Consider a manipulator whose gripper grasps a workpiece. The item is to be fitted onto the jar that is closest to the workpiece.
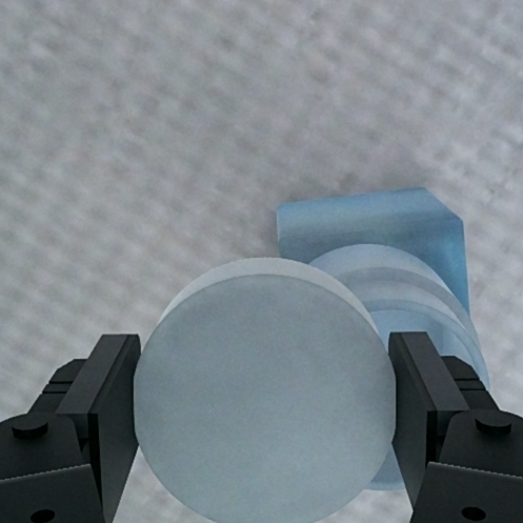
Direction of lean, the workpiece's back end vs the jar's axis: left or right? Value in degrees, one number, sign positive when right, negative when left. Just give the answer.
-0.5
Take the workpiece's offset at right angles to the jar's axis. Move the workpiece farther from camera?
Yes
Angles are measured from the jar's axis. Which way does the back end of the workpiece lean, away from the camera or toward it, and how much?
Toward the camera, 4.4 degrees.
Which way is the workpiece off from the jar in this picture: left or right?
left
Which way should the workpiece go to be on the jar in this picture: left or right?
right
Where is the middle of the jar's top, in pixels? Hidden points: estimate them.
(388, 398)
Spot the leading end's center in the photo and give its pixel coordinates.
(265, 374)
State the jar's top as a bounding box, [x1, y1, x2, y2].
[287, 301, 489, 490]
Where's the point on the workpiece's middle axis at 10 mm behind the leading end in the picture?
(265, 391)
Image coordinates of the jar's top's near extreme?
(370, 301)
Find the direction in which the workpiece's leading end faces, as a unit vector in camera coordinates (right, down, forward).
[0.02, -0.11, 0.99]
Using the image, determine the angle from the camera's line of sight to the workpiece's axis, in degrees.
19.3
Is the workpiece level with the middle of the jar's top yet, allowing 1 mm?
No
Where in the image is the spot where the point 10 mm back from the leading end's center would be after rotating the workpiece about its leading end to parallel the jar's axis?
(266, 394)
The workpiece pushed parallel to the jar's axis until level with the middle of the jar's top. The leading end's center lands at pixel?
(265, 363)
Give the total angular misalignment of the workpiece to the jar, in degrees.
4.4
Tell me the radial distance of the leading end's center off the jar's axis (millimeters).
28.2
